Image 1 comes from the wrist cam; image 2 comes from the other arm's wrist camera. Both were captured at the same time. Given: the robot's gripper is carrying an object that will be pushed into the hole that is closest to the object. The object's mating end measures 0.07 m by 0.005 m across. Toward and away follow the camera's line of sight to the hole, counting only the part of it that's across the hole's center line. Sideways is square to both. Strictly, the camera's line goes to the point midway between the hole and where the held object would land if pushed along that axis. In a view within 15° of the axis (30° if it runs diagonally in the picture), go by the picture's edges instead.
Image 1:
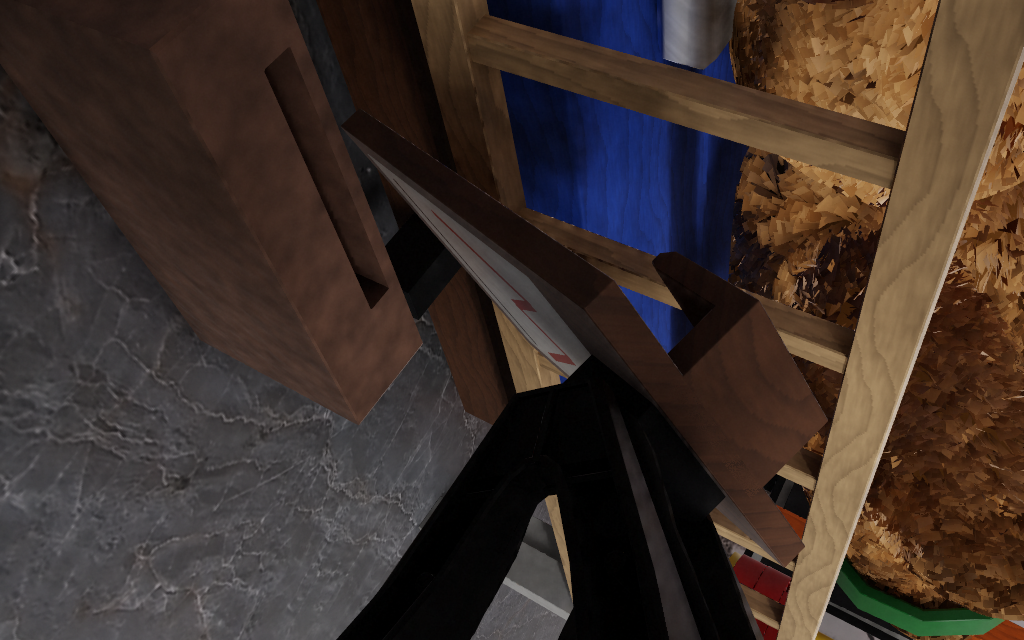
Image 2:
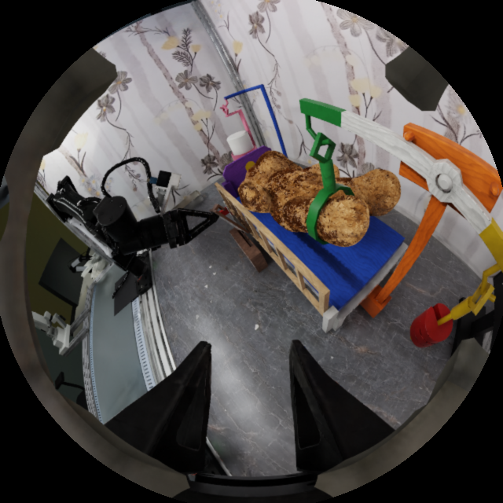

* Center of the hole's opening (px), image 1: (336, 196)
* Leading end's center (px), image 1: (454, 239)
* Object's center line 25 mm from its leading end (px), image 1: (512, 286)
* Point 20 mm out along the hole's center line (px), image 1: (410, 226)
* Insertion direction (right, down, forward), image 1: [-0.83, -0.36, 0.42]
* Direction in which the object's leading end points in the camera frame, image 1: [-0.48, -0.41, 0.78]
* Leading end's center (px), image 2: (243, 230)
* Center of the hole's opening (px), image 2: (244, 237)
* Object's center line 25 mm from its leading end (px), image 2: (234, 224)
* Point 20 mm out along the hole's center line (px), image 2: (241, 232)
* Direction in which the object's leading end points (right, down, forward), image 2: [0.75, 0.46, 0.47]
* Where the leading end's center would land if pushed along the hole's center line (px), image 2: (247, 237)
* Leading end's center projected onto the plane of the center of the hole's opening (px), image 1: (356, 199)
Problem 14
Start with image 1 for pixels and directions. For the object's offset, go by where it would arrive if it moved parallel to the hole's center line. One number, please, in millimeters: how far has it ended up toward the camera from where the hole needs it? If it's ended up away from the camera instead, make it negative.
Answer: -7 mm
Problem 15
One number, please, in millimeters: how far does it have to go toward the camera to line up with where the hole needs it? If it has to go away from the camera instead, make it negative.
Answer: +7 mm
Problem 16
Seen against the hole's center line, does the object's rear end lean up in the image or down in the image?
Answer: Down
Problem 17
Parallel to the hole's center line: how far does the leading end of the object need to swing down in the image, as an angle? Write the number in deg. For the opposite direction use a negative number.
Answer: 9
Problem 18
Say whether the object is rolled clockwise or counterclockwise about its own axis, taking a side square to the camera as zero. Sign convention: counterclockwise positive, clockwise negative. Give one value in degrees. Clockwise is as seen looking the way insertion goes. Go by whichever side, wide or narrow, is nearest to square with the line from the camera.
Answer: -9
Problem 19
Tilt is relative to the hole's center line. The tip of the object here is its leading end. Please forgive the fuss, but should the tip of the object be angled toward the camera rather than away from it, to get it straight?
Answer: Yes
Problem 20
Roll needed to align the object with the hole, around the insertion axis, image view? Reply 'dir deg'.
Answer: cw 11
